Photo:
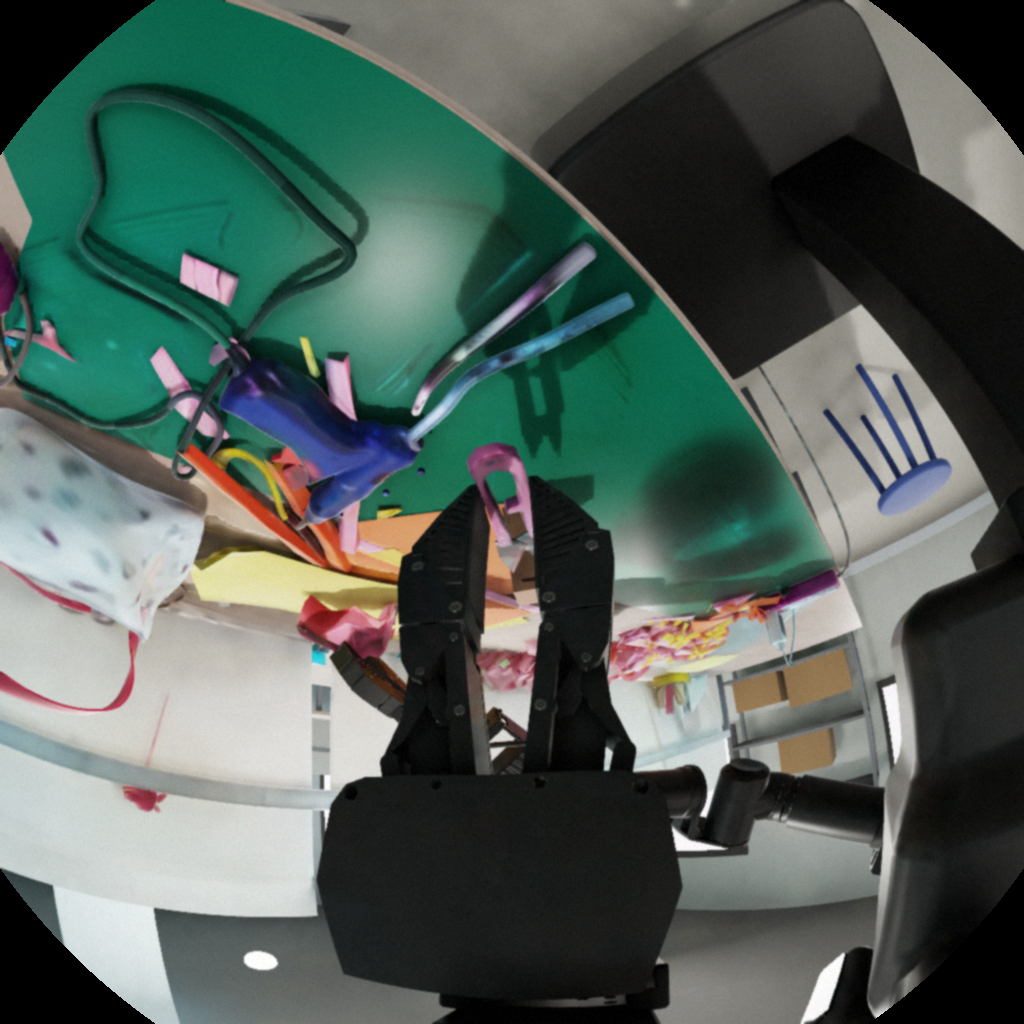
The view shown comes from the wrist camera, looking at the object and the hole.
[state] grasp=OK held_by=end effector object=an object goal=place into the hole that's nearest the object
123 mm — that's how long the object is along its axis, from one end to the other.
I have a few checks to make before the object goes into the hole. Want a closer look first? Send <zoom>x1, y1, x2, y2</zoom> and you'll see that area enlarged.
<zoom>490, 500, 610, 620</zoom>
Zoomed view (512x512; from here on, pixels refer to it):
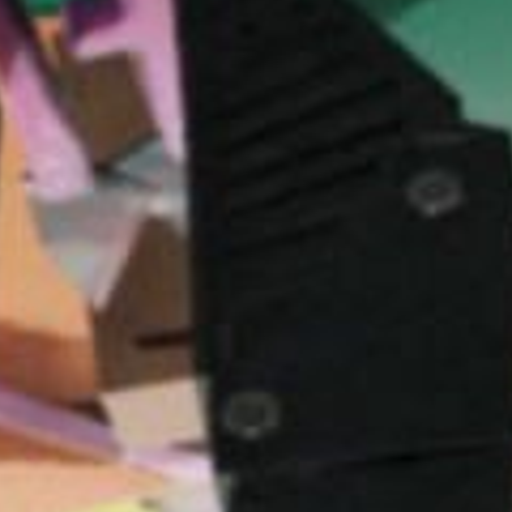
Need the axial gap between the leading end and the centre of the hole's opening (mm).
26 mm
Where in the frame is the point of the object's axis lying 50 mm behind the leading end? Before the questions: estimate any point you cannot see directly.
(106, 135)
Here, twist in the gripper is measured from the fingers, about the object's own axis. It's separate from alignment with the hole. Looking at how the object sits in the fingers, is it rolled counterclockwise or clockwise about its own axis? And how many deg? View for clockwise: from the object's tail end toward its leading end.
Counterclockwise, 15°
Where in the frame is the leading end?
(159, 286)
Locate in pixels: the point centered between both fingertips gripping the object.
(78, 16)
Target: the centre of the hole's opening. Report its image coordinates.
(218, 333)
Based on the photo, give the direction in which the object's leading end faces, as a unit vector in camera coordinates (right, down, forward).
[0.17, 0.50, 0.85]
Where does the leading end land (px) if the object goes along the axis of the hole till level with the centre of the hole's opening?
(179, 346)
